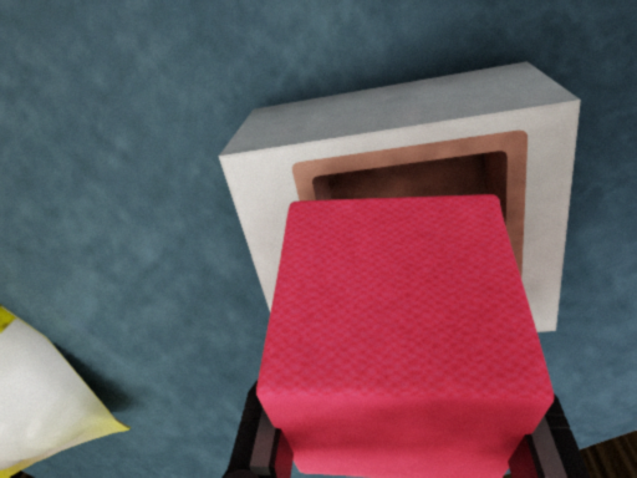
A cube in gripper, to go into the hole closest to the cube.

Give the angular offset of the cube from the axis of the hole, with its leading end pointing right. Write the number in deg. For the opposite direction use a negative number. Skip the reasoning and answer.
1

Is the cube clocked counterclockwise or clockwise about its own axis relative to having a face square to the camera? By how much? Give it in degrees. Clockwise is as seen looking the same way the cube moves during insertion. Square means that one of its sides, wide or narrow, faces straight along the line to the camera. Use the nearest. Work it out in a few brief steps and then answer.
Across its leading end, its midline runs from (303, 261) to (481, 258)
Square to the camera, that would run from (303, 263) to (481, 256)
So it's rolled about 2° clockwise
Answer: 2 deg clockwise

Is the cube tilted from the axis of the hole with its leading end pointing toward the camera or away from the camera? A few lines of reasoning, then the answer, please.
If it were straight, the cube would be seen about 35° from end-on
It's seen about 51° from end-on
Its tail end leans 51 - 35 = 16° away from the camera, so its leading end points toward the camera
Answer: toward

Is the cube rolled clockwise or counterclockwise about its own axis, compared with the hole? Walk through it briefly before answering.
Across its leading end, its midline runs from (303, 261) to (481, 258)
Matched to the hole, that would run from (304, 267) to (482, 252)
So it's rolled about 6° clockwise
Answer: clockwise
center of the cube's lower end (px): (390, 260)
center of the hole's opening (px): (413, 244)
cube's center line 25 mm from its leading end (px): (392, 314)
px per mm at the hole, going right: 2.5
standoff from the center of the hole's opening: 9.4 mm
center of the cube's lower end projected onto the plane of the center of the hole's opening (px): (389, 246)
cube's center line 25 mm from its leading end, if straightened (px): (392, 301)
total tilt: 16 deg
